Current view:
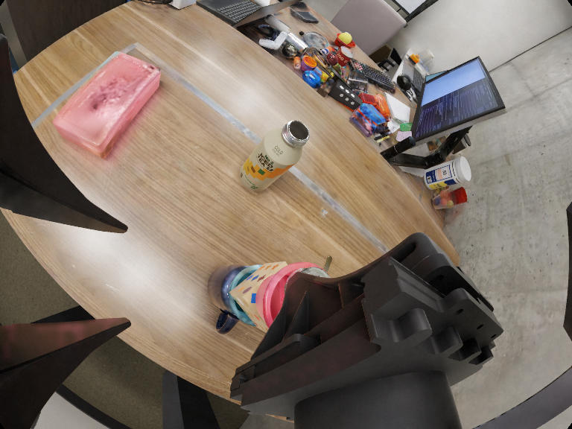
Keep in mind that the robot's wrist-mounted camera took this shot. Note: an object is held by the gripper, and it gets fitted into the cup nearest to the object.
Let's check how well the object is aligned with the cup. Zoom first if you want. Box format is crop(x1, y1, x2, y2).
crop(220, 210, 400, 390)
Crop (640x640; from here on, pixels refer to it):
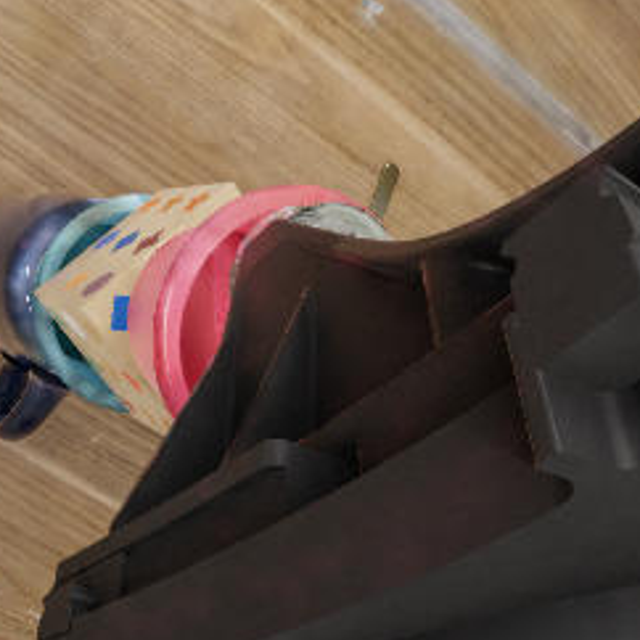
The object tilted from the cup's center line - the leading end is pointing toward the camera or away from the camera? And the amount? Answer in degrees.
0°
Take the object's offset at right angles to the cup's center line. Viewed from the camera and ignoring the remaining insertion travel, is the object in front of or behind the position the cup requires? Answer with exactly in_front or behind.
in_front
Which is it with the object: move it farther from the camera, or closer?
Move it farther from the camera, 5.0 mm.
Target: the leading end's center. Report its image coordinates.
[299, 286]
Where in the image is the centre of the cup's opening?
[301, 335]
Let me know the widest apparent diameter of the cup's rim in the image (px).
255
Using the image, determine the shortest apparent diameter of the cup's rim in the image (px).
222
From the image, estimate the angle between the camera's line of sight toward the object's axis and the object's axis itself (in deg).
31
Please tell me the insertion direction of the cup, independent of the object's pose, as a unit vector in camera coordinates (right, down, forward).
[-0.44, 0.22, 0.87]
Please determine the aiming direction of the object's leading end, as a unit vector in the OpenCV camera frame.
[-0.45, 0.22, 0.87]
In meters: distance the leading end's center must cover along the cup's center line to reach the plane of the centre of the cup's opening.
0.0040 m
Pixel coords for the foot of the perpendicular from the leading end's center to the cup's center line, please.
[310, 337]
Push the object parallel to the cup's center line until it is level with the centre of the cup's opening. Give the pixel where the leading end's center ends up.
[290, 285]
